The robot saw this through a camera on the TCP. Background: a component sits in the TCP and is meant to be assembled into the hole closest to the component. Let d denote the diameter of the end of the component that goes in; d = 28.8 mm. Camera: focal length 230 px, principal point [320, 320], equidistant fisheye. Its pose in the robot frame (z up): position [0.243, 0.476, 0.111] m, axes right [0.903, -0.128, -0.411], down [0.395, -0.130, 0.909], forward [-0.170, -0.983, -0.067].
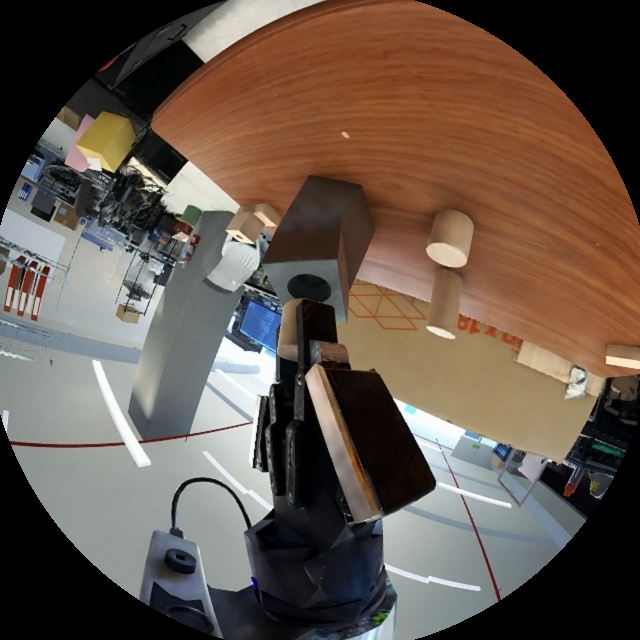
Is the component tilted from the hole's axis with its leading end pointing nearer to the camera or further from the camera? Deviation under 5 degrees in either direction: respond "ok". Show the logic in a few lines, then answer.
Leading end at [305, 311]
10 mm back along its center line: [303, 324]
If it were straight, that would be at [302, 324]
The difference has a component of 0.3 px further from the camera
At about 0.83 px/mm, that's 0.3 / 0.83 = 0.4 mm
Its rear end leans asin(0.4 / 10) = 2° that way, so its leading end points nearer to the camera
=> ok

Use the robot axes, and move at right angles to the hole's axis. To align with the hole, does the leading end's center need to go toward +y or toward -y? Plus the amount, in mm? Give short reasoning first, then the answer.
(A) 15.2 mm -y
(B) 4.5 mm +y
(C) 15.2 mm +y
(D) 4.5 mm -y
Move to the right ≈ -0.3 mm, along [0.95, -0.22, -0.23]
Move further from the camera ≈ -5.1 mm, along [-0.09, -0.87, 0.48]
y: -0.3 × -0.22 + -5.1 × -0.87 = 4.5 mm
=> B

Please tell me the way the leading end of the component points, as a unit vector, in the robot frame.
[-0.38, -0.39, -0.84]

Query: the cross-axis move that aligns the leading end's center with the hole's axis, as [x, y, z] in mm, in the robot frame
[0.2, 4.5, -2.4]

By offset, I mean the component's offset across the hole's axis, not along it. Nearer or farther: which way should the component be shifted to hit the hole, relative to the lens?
Nearer

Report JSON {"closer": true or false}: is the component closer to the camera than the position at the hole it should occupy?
{"closer": false}

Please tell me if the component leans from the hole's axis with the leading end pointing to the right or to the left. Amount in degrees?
Left, 5 degrees

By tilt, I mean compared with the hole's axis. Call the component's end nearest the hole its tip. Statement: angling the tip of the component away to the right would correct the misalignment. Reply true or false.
true
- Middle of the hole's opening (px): [309, 289]
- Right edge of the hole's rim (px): [331, 294]
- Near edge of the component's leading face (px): [307, 298]
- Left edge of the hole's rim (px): [286, 285]
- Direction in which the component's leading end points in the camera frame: [0.05, -0.86, 0.50]
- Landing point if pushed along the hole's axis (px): [308, 294]
